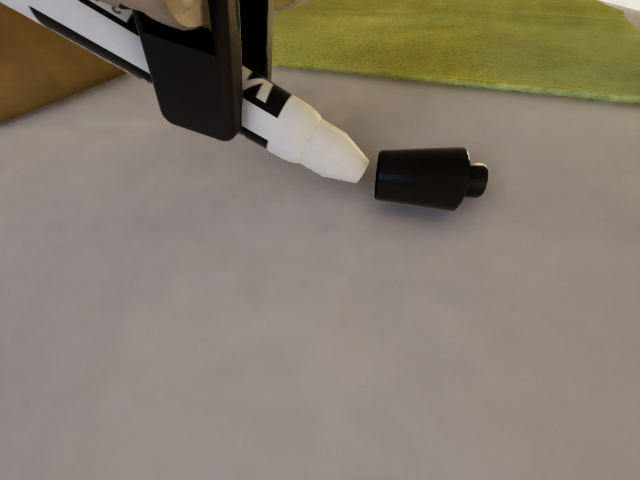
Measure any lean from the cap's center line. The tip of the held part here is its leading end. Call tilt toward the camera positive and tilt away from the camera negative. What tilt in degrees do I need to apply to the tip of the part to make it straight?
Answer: +11°

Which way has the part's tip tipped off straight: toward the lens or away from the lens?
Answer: Away from the lens, by 11°.

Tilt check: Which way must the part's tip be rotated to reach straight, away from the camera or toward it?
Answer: The tip must be rotated 11° toward the camera.

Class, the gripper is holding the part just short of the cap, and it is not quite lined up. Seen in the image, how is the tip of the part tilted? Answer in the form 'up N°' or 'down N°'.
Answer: down 26°

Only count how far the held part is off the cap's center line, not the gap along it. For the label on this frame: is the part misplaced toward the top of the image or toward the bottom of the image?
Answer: Top
